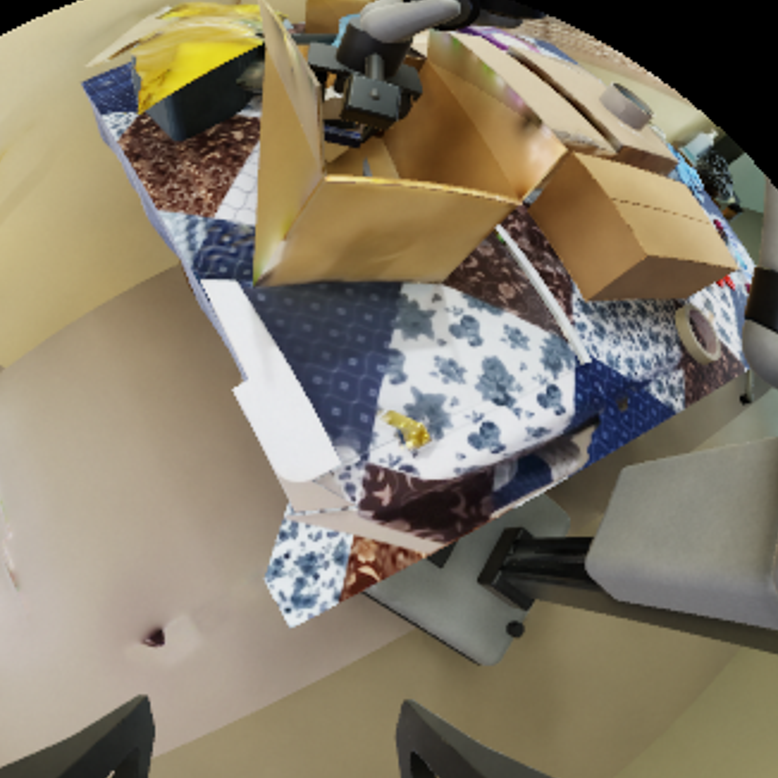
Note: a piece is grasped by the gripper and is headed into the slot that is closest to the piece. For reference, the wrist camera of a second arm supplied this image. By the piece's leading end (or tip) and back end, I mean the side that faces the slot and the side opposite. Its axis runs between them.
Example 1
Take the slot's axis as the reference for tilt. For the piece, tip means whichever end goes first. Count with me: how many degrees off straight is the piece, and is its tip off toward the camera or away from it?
19 degrees, away from the camera.
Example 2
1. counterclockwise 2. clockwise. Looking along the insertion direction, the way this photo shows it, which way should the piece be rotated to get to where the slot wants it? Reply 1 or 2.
1
